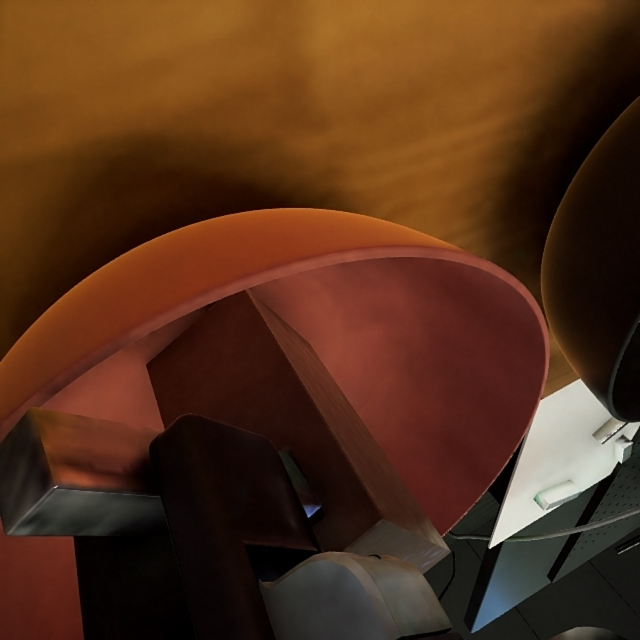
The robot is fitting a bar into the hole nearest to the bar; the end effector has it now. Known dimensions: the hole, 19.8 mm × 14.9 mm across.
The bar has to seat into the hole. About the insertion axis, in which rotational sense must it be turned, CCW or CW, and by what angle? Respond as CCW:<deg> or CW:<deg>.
CW:4

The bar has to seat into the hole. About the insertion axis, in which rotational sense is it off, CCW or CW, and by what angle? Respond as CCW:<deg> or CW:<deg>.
CCW:4

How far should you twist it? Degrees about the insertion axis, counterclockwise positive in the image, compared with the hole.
-4

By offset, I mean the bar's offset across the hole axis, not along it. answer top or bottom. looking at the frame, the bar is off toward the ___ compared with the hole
top

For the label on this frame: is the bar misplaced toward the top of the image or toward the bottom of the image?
Top

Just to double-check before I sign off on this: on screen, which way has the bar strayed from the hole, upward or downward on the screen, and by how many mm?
Upward, 1.9 mm

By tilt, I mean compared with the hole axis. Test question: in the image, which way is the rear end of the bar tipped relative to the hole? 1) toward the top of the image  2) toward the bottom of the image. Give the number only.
2

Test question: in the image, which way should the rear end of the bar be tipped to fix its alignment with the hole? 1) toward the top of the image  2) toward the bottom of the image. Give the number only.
1

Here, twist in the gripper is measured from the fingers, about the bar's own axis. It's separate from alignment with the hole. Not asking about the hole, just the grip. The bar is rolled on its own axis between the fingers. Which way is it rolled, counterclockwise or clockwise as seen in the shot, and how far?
Counterclockwise, 6°

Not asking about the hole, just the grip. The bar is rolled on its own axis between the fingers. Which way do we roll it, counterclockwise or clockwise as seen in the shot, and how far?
Clockwise, 6°

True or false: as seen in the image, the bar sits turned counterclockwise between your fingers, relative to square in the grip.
True

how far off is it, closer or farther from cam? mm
closer, 4.6 mm

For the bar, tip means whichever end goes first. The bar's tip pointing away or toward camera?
away
